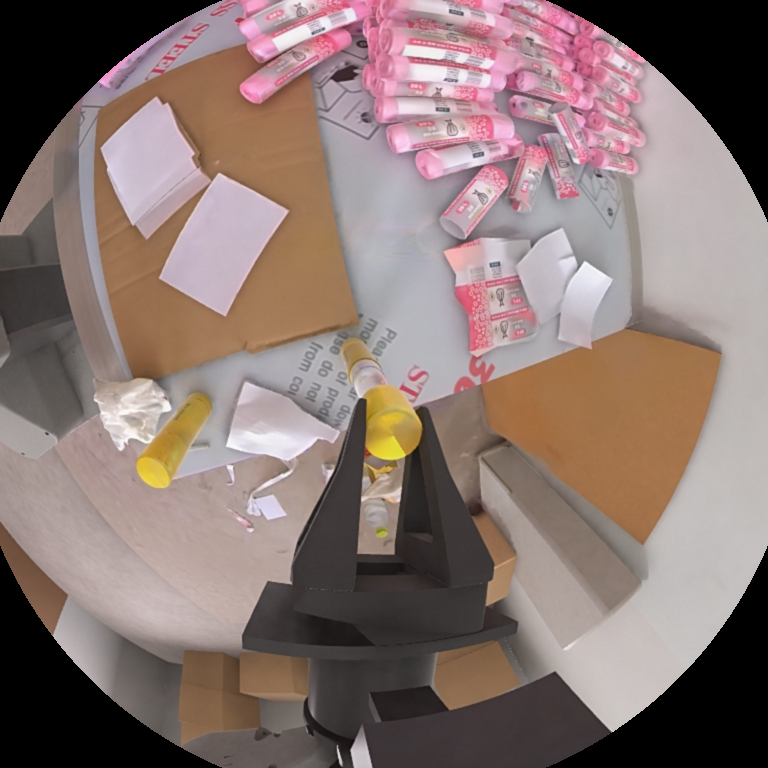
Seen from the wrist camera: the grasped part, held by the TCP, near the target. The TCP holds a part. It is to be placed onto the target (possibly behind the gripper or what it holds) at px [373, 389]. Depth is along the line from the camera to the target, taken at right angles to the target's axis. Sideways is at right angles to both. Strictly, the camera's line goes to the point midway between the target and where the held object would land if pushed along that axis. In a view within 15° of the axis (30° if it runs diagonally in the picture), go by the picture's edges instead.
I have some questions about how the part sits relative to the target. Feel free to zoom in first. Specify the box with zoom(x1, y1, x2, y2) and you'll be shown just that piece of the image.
zoom(310, 360, 420, 470)
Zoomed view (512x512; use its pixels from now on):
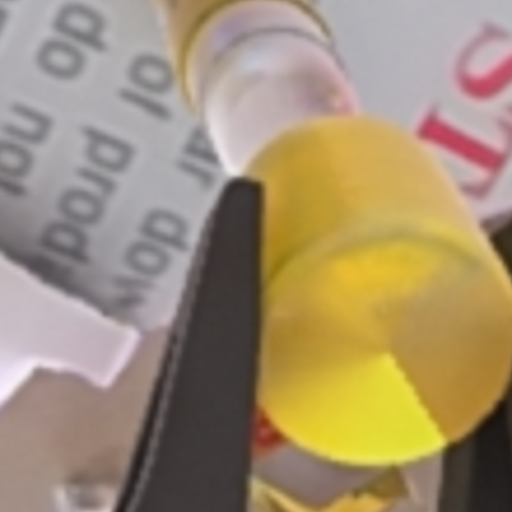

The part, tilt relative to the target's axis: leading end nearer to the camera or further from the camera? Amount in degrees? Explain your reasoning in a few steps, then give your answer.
Leading end at (342, 225)
20 mm back along its center line: (372, 307)
If it were straight, that would be at (388, 314)
The difference has a component of 12.6 px nearer to the camera
At about 8.61 px/mm, that's 12.6 / 8.61 = 1.5 mm
Its back end leans asin(1.5 / 20) = 4° that way, so its leading end points further from the camera
Answer: Further, 4°

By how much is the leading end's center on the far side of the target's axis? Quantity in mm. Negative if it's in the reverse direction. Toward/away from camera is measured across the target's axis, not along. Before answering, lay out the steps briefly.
Leading end at (342, 225), target at (293, 139)
Gap along the axis ≈ 33.7 mm
Pushed straight on, it lands at (285, 115)
Its miss has a component of 25.2 px nearer to the camera
Scale that way ≈ 6.83 px/mm
Offset = 25.2 / 6.83 = 3.7 mm
Answer: -3.7

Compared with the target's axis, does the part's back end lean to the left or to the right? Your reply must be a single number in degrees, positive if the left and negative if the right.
3

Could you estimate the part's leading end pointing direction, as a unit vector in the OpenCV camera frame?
[-0.15, -0.32, 0.94]

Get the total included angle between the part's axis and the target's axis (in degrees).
5°
